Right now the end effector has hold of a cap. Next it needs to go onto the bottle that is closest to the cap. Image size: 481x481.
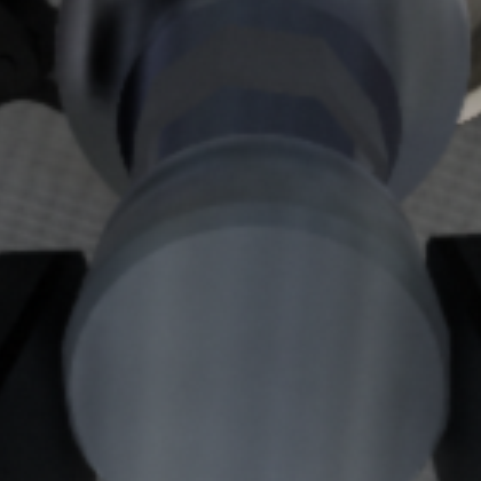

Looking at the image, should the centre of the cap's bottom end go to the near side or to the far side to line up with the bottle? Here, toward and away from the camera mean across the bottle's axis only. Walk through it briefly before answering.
Leading end at [258, 289], bottle at [255, 192]
Gap along the axis ≈ 4.8 mm
Pushed straight on, it lands at [259, 260]
Its miss has a component of 67.9 px to the far side
Scale that way ≈ 8.82 px/mm
Offset = 67.9 / 8.82 = 7.7 mm
Answer: Near side

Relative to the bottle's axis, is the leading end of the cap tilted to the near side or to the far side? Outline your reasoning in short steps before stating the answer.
If it were straight, the cap would be seen about 35° from end-on
It's seen about 29° from end-on
Its back end leans 35 - 29 = 6° to the near side, so its leading end points to the far side
Answer: Far side
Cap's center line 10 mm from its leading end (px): [257, 348]
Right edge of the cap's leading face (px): [423, 296]
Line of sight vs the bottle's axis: 29°
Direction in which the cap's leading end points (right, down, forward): [0.01, -0.29, 0.96]
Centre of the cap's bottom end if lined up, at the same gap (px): [253, 218]
